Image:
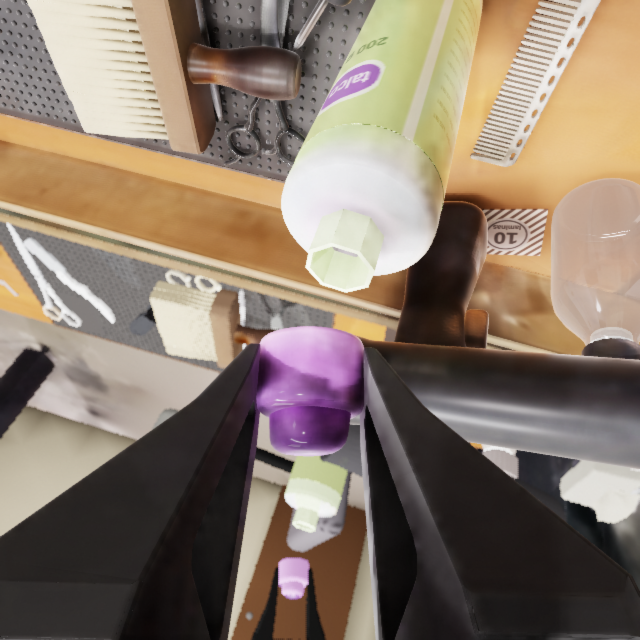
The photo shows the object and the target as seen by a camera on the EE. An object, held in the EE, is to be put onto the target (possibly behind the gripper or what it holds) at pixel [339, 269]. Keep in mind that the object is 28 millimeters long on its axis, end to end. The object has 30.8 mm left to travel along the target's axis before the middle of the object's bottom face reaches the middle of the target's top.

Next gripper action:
Tilt the object's back end 17.0 degrees to the left and 8.6 degrees toward the viewer, pivoting on its leading end. Shift the object 4 mm away from the viewer. Then push it straight on.
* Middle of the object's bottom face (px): [311, 344]
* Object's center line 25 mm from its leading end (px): [309, 441]
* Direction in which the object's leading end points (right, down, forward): [0.01, -0.92, 0.39]
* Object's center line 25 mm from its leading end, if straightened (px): [280, 431]
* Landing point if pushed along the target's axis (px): [341, 260]
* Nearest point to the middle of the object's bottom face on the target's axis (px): [310, 352]
